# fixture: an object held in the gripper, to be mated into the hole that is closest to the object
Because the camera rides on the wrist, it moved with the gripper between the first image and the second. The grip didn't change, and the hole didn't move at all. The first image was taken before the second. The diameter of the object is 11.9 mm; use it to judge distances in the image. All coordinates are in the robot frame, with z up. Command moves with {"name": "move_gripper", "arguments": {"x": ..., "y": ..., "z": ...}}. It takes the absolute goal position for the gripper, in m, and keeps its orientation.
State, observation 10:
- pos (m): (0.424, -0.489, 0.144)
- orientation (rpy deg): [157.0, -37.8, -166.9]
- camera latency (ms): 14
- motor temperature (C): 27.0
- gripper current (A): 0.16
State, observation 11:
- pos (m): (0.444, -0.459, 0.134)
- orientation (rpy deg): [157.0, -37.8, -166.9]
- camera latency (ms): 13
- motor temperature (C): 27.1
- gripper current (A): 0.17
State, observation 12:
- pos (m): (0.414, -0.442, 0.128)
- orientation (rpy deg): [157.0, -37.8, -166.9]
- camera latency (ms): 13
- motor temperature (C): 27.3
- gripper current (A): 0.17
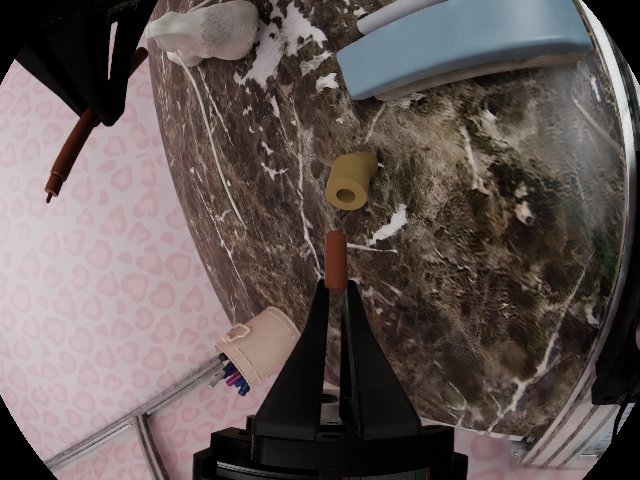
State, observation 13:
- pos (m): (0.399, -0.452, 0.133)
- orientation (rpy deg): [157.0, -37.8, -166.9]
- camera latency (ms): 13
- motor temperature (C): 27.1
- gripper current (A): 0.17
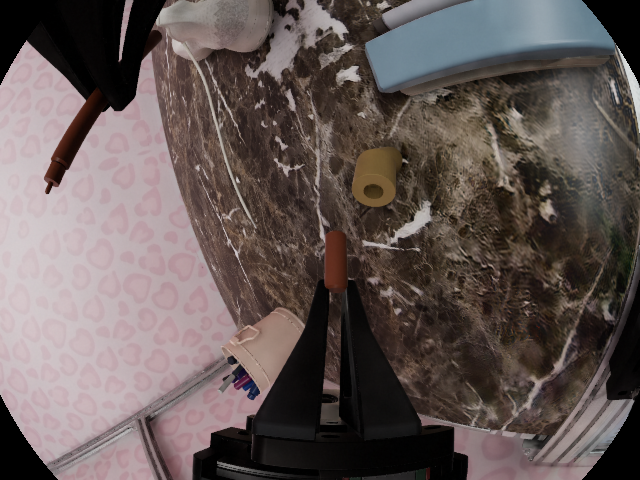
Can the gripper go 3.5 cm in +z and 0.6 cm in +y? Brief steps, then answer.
Now at (0.399, -0.452, 0.133)
Move by (0.000, 0.006, 0.035)
x: 0.399 + 0.000 = 0.399
y: -0.452 + 0.006 = -0.446
z: 0.133 + 0.035 = 0.168
Answer: {"name": "move_gripper", "arguments": {"x": 0.399, "y": -0.446, "z": 0.168}}

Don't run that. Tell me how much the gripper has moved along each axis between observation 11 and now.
(-0.045, 0.007, -0.001)
